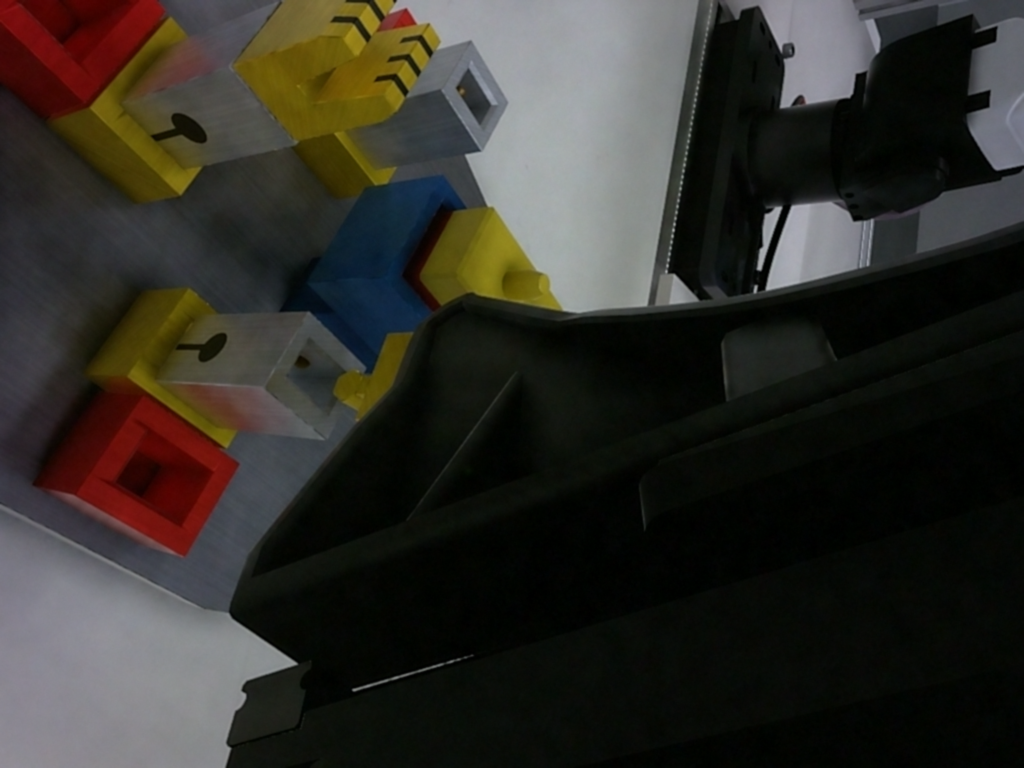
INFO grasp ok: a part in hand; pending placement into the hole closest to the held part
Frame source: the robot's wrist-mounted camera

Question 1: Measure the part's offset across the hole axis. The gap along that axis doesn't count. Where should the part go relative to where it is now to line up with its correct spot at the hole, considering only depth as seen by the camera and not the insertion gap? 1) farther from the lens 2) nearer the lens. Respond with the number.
2
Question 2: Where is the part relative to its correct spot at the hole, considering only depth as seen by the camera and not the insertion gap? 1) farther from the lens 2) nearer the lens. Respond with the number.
1
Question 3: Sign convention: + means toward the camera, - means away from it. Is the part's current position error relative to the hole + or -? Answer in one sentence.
The error is -.
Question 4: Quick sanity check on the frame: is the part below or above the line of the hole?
Below
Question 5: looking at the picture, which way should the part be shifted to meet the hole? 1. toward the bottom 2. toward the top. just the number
2
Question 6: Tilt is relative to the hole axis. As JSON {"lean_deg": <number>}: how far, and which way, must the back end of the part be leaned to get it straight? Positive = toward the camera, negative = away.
{"lean_deg": -7}
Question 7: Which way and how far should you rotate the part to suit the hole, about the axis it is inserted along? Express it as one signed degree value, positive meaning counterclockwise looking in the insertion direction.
-11°
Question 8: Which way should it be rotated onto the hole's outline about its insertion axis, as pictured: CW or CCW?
CW
